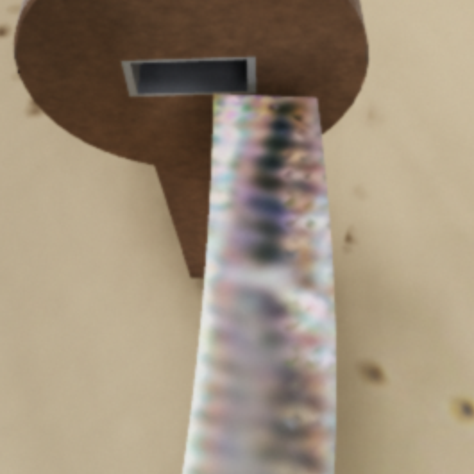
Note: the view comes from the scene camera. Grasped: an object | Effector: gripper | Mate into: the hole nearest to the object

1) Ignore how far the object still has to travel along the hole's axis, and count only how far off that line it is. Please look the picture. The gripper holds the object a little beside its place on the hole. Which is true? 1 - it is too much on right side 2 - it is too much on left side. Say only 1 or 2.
1

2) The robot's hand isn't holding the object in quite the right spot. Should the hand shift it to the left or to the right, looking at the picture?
It should shift it to the left.

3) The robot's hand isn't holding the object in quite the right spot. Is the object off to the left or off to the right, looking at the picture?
It's off to the right.

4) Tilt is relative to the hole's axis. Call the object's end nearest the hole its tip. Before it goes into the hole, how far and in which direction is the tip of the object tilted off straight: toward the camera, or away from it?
5° away from the camera

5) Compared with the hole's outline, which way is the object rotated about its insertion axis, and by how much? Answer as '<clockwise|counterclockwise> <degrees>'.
counterclockwise 2
